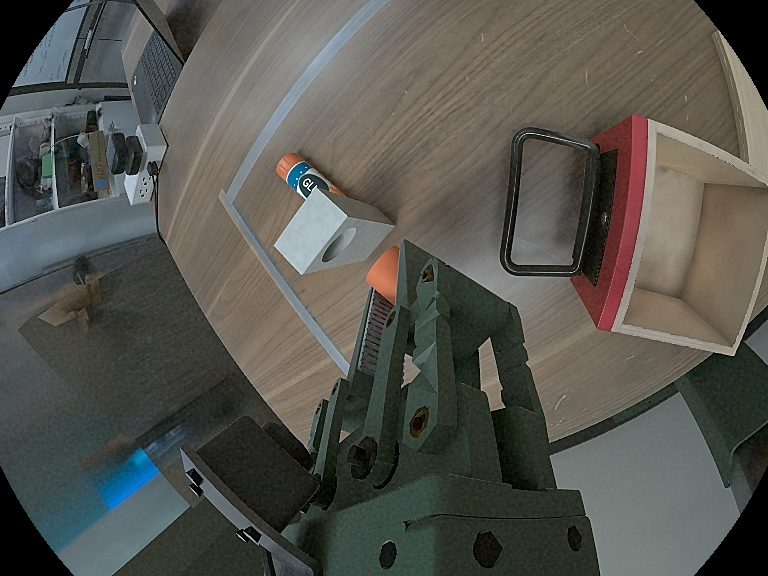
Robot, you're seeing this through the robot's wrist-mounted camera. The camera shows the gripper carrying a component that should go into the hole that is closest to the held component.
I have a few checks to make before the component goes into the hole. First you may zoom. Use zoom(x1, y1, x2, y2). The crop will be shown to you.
zoom(290, 190, 410, 310)
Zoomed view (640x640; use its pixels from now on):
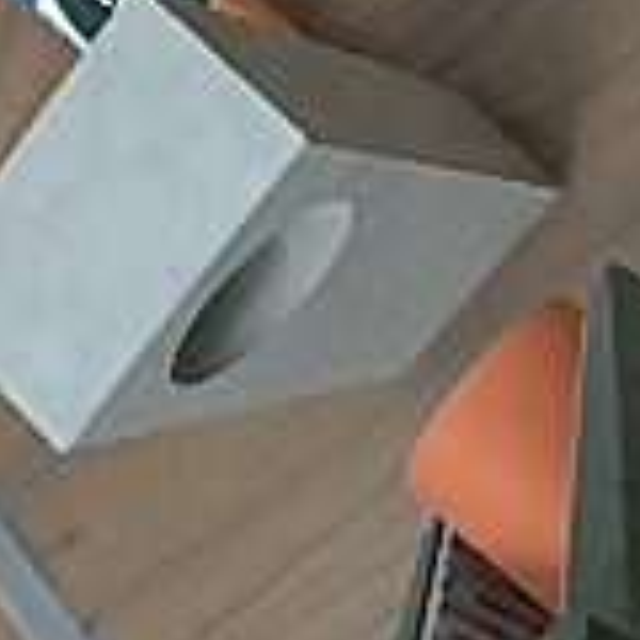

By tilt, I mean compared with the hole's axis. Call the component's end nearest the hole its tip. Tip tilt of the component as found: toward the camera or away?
As found, the tip is tilted 4.4° away from the camera.

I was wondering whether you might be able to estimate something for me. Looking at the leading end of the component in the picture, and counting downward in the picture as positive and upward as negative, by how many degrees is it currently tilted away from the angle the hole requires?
+3.1°

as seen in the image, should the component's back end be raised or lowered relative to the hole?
it should be lowered.

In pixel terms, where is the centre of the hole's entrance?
(263, 295)

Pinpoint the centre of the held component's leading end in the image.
(488, 392)

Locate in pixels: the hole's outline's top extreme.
(349, 205)

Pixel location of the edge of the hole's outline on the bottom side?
(177, 385)

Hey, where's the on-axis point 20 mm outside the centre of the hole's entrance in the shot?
(388, 416)

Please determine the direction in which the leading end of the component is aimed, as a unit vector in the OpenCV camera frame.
[-0.75, -0.65, 0.16]

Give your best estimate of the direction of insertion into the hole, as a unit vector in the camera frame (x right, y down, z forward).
[-0.72, -0.69, 0.08]

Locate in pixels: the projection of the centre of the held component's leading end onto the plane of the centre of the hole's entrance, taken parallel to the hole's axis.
(321, 233)

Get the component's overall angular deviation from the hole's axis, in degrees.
5.4°
